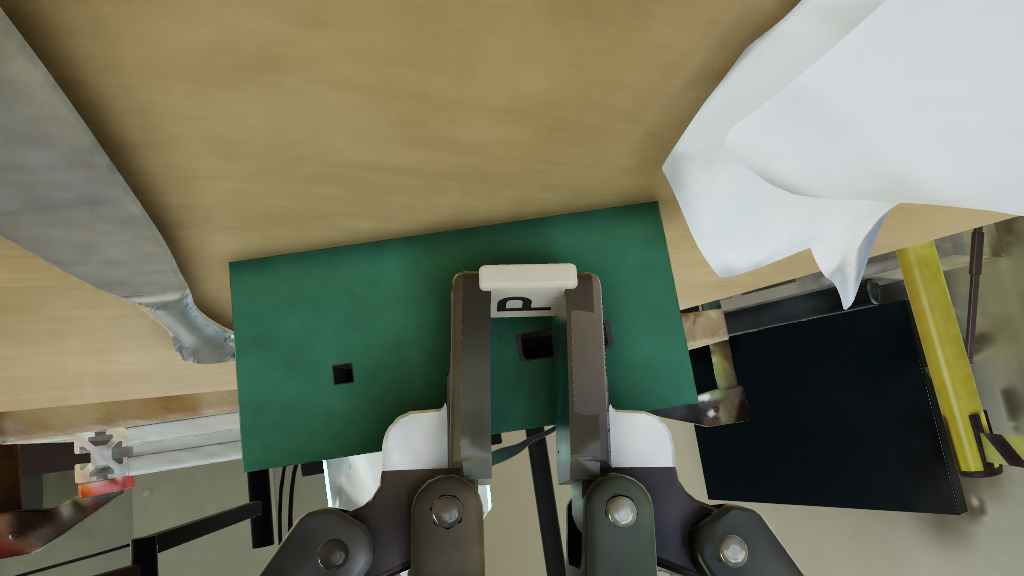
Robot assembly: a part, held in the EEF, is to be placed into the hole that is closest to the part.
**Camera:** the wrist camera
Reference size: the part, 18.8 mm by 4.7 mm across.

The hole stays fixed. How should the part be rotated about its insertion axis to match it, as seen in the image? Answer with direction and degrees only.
counterclockwise 6.1 degrees

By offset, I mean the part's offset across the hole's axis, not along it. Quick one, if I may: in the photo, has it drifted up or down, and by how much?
Up, 5.7 mm

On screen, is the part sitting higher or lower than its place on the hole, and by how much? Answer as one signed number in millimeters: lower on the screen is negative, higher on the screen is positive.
+5.7 mm

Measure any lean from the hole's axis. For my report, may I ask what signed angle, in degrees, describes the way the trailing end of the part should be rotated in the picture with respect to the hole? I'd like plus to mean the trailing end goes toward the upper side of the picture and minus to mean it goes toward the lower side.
-10.1°

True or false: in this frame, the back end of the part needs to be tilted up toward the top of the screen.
False

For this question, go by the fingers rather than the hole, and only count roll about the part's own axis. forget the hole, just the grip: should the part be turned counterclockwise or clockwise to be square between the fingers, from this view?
clockwise

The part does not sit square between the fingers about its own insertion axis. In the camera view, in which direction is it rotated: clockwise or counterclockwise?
Counterclockwise

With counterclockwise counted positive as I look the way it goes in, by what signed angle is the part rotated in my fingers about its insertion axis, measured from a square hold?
2.1°

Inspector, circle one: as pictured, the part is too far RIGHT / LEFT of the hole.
Left

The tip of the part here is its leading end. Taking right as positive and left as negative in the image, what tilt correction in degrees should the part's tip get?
3.2°

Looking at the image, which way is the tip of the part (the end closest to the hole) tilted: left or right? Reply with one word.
left

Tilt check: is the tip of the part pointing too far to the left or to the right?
left
